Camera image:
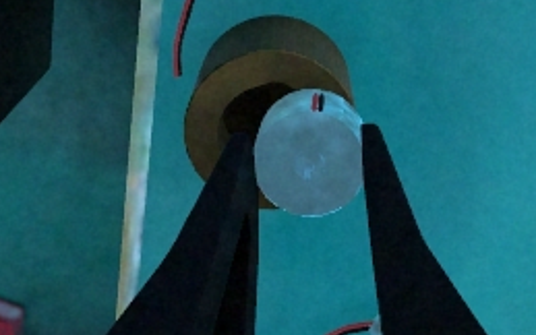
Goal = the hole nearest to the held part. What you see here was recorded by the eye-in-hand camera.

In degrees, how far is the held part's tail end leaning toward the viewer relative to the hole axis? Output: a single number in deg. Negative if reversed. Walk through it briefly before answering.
If it were straight, the held part would be seen about 28° from end-on
It's seen about 22° from end-on
Its tail end leans 28 - 22 = 6° toward the viewer, so its leading end points away from the viewer
=> 6

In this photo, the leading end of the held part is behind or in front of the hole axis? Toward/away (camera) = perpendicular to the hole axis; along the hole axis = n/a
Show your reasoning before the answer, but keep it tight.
Leading end at (312, 141), hole at (271, 132)
Gap along the axis ≈ 6.2 mm
Pushed straight in, it lands at (311, 128)
Its miss has a component of 4.9 px toward the viewer
Scale that way ≈ 4.0 px/mm
Offset = 4.9 / 4.0 = 1.2 mm
=> in front
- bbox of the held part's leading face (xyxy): [258, 89, 366, 192]
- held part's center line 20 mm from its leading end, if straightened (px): (314, 190)
